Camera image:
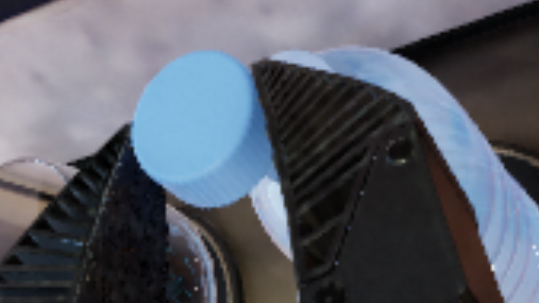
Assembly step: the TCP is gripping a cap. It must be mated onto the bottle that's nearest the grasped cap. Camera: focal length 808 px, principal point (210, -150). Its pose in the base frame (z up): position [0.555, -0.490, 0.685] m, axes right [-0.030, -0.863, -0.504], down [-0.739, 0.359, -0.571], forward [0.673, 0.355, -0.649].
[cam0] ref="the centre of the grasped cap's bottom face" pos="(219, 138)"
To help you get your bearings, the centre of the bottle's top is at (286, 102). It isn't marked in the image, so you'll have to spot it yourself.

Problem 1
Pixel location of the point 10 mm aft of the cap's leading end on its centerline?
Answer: (198, 119)
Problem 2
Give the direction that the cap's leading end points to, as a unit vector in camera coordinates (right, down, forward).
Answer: [0.47, 0.63, 0.62]
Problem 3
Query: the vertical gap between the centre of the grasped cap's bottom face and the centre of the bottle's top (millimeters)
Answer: 6.3
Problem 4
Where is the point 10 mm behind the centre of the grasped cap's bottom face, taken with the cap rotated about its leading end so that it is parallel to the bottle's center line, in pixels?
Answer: (196, 122)
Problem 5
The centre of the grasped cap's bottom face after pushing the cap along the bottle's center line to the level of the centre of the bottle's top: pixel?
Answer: (233, 147)
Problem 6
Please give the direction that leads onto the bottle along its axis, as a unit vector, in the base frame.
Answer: [0.00, 0.00, -1.00]
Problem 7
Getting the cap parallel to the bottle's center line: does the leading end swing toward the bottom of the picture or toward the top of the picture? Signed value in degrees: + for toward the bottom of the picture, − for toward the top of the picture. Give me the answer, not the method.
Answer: -4
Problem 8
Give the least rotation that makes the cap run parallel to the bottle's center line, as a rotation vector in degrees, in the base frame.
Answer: [-2, -4, 0]
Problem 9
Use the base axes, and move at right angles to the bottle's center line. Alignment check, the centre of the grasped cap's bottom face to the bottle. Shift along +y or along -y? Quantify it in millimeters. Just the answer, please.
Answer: 14.4 mm -y
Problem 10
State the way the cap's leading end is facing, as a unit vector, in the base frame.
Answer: [-0.06, 0.04, -1.00]
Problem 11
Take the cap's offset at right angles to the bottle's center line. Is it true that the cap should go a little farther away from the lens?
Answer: No
